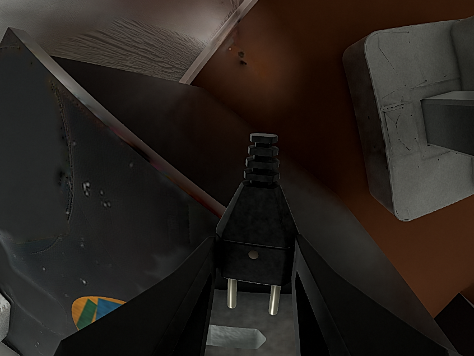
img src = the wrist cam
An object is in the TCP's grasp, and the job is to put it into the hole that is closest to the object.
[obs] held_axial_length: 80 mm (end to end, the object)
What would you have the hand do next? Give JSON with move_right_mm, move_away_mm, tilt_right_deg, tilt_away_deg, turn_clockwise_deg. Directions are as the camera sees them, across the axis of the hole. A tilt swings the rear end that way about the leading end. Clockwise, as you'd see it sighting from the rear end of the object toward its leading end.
{"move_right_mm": -8.9, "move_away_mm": 2.5, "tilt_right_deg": 1, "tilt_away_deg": 0, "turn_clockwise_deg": 0}
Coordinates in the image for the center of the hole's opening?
[231, 337]
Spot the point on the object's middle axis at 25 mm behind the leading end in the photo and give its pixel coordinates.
[255, 267]
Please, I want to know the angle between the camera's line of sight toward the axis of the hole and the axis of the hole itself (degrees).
43
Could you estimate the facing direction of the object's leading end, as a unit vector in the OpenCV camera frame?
[-0.06, 0.99, 0.13]
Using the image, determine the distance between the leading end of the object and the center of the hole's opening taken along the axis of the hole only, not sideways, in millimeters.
22.1
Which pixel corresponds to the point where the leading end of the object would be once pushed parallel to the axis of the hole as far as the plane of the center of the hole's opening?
[249, 341]
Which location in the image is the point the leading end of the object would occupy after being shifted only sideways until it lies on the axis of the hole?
[232, 306]
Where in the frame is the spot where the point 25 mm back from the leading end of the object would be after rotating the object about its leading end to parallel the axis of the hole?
[256, 267]
